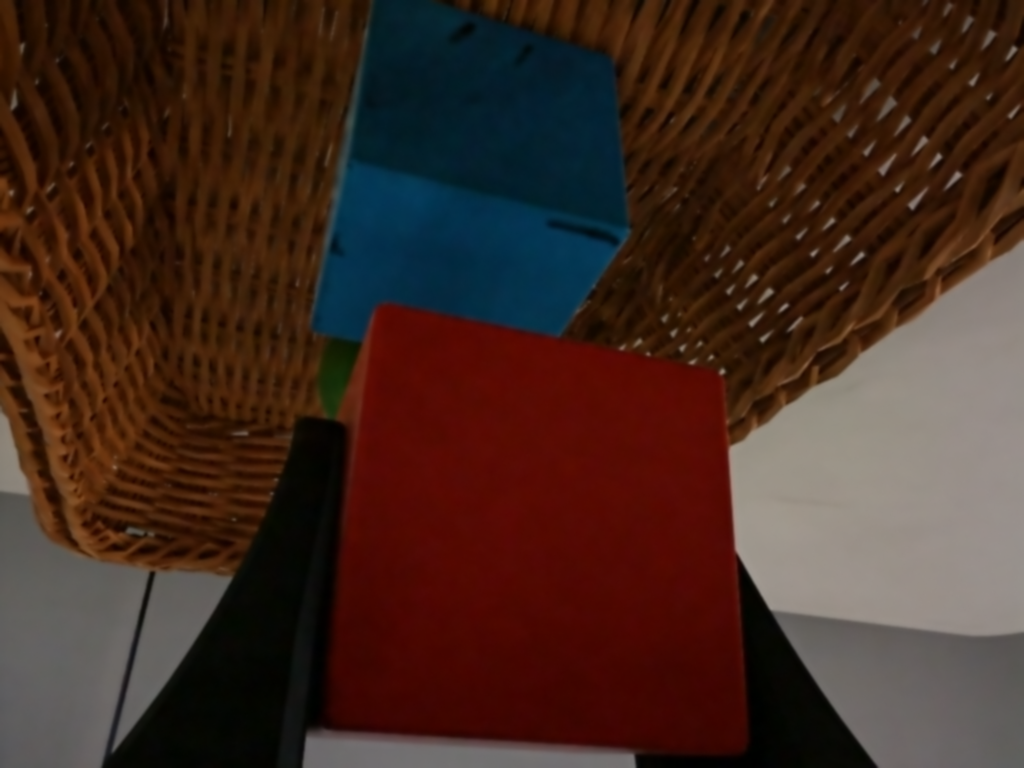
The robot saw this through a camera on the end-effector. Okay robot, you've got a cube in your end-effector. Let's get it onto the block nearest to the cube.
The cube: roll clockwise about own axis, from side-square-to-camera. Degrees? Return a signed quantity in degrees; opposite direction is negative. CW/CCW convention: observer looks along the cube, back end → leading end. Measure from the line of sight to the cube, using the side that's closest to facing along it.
16
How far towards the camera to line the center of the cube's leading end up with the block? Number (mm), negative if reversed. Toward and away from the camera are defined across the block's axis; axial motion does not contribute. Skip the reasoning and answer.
-13
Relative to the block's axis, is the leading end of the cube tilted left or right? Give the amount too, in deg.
Right, 2°
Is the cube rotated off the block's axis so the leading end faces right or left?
Right
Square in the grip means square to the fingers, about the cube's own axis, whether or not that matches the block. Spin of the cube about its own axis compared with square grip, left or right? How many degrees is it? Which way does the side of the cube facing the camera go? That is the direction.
0°
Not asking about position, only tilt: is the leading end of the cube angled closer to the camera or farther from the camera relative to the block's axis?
Closer
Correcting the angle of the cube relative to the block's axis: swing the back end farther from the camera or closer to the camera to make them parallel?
Closer
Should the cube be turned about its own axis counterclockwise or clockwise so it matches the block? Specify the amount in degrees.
Clockwise, 1°
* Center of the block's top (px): (456, 289)
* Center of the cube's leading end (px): (505, 403)
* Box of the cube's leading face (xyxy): [329, 295, 727, 472]
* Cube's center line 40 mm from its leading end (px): (489, 671)
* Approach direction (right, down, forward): [0.00, -0.85, 0.53]
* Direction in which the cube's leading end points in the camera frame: [0.05, -0.90, 0.42]
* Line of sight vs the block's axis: 52°
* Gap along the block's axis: 33 mm
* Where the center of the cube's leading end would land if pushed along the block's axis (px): (506, 245)
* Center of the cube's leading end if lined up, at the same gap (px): (449, 440)
